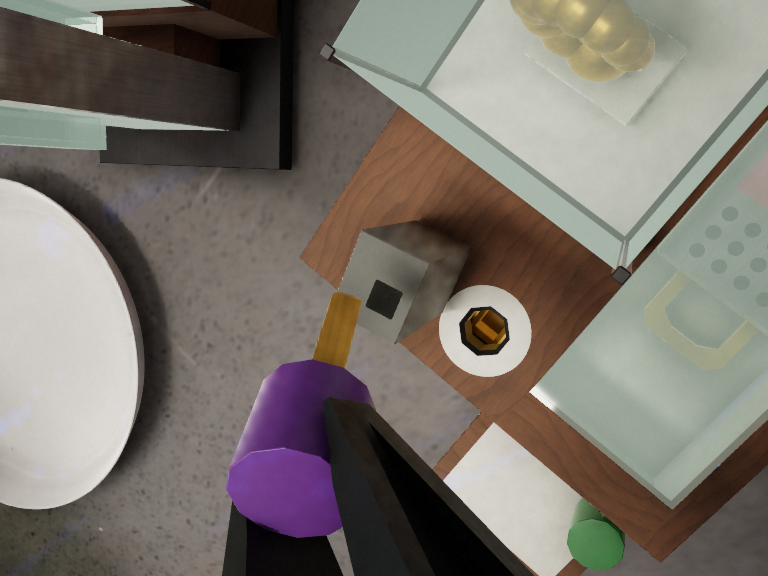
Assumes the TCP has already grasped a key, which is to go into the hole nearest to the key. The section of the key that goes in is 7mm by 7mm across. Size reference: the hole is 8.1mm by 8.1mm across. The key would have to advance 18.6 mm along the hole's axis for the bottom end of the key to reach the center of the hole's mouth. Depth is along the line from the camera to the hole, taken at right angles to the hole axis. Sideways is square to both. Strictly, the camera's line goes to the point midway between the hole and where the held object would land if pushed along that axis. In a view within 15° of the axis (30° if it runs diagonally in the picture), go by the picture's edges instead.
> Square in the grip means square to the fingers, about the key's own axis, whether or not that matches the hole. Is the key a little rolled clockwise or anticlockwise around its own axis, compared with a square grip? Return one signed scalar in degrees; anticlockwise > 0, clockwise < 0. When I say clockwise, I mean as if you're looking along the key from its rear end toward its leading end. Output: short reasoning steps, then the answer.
Across its leading end, its midline runs from [334, 297] to [357, 304]
Square in the fingers, that would run from [337, 293] to [354, 308]
So it's rolled about 30° anticlockwise
Answer: +30

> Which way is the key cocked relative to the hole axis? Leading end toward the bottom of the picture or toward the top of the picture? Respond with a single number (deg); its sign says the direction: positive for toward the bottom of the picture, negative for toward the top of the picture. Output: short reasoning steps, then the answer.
Leading end at [346, 300]
50 mm back along its center line: [300, 463]
If it were straight, that would be at [226, 349]
The difference has a component of 136.7 px toward the bottom of the picture
At about 5.86 px/mm, that's 136.7 / 5.86 = 23.3 mm
Its rear end leans asin(23.3 / 50) = 28° that way, so its leading end points toward the top of the picture
Answer: -28

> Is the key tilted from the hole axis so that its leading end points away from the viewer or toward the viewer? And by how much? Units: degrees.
1° away

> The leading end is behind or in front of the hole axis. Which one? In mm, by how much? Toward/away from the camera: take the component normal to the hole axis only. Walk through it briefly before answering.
Leading end at [346, 300], hole at [383, 299]
Gap along the axis ≈ 18.6 mm
Pushed straight in, it lands at [374, 289]
Its miss has a component of 4.6 px away from the viewer
Scale that way ≈ 3.53 px/mm
Offset = 4.6 / 3.53 = 1.3 mm
Answer: 1.3 mm behind
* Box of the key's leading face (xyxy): [332, 288, 360, 313]
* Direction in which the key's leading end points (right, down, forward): [0.11, -0.55, 0.83]
